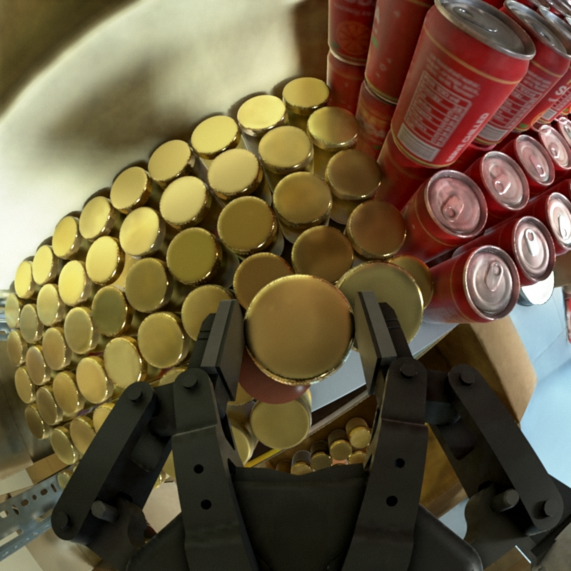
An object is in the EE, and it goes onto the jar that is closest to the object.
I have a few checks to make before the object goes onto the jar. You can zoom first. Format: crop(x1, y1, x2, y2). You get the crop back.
crop(150, 220, 400, 470)
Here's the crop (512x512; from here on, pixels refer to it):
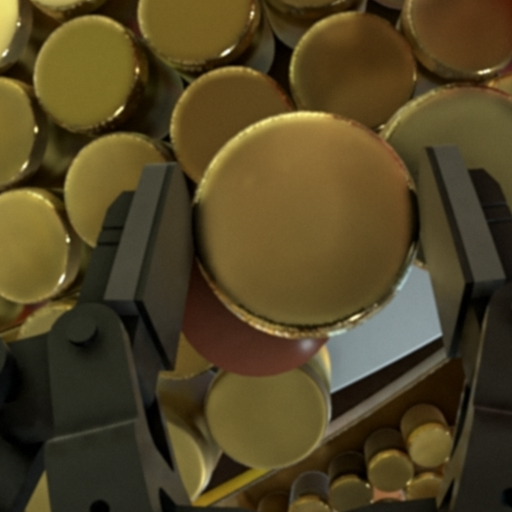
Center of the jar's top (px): (254, 296)
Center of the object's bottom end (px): (306, 226)
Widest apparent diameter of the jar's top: 171 px
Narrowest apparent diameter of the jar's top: 162 px
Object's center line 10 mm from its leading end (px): (304, 215)
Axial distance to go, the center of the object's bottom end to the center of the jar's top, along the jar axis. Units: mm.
Hard to tell from nearly end-on: roughly 8 to 24 mm. A side view would settle it.
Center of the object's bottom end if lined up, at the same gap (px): (247, 304)
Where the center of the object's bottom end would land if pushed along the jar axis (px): (308, 224)
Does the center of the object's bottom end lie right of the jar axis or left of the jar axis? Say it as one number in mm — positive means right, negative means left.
13.6
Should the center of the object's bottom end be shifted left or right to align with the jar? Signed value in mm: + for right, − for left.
-13.6
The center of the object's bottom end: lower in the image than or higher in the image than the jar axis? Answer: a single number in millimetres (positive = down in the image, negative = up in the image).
-18.3
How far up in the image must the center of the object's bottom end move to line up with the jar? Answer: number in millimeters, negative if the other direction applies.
-18.3
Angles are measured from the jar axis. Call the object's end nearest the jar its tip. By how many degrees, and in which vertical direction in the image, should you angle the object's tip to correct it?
17° up
